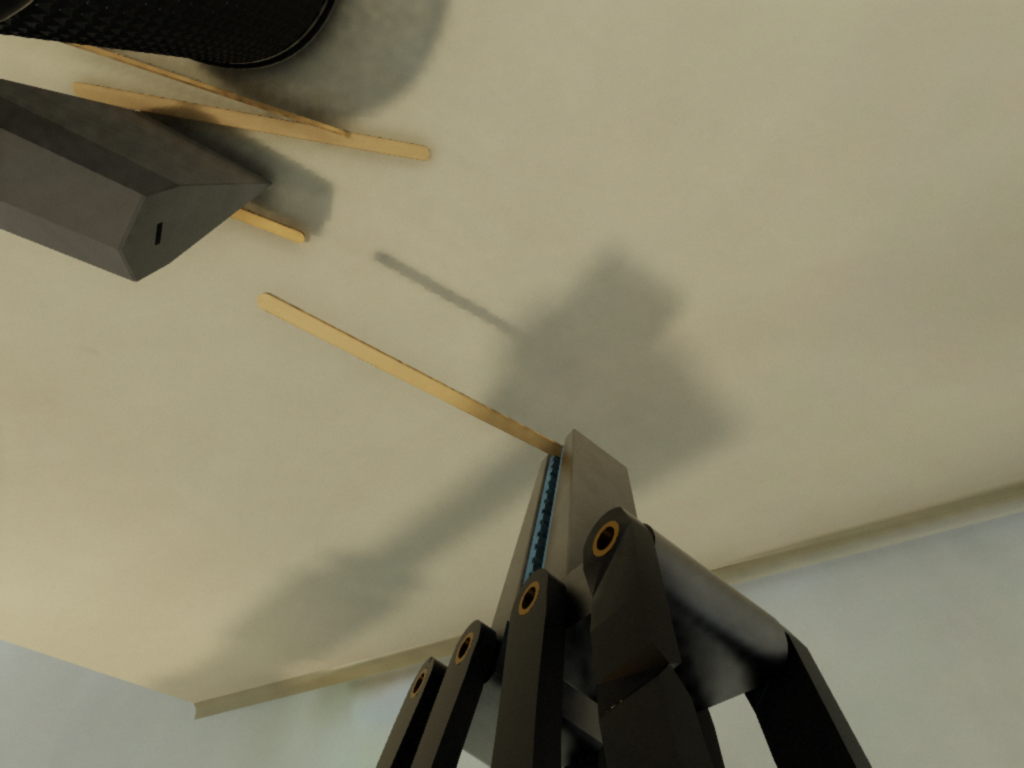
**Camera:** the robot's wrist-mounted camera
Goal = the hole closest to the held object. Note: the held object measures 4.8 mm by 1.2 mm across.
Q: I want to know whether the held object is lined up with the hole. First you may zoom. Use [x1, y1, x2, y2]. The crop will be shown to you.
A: [110, 130, 430, 450]
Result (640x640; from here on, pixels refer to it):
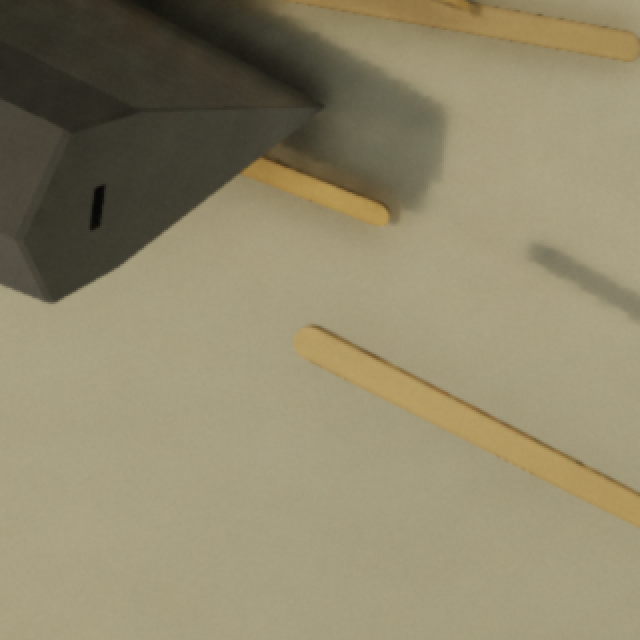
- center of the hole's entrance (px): (97, 207)
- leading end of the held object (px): (297, 334)
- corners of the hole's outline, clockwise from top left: (94, 188), (105, 183), (100, 226), (89, 231)
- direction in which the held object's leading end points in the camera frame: [-0.83, -0.46, -0.32]
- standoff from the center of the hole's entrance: 22.1 mm
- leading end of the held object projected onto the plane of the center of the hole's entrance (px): (95, 248)
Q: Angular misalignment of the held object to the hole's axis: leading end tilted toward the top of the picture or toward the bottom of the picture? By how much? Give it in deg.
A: up, 5 degrees
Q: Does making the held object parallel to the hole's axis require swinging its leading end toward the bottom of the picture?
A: yes
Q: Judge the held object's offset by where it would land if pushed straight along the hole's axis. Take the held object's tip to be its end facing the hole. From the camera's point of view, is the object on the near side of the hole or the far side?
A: The far side.
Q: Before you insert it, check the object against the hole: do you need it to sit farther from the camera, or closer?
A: Closer
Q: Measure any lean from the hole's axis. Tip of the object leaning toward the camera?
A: No
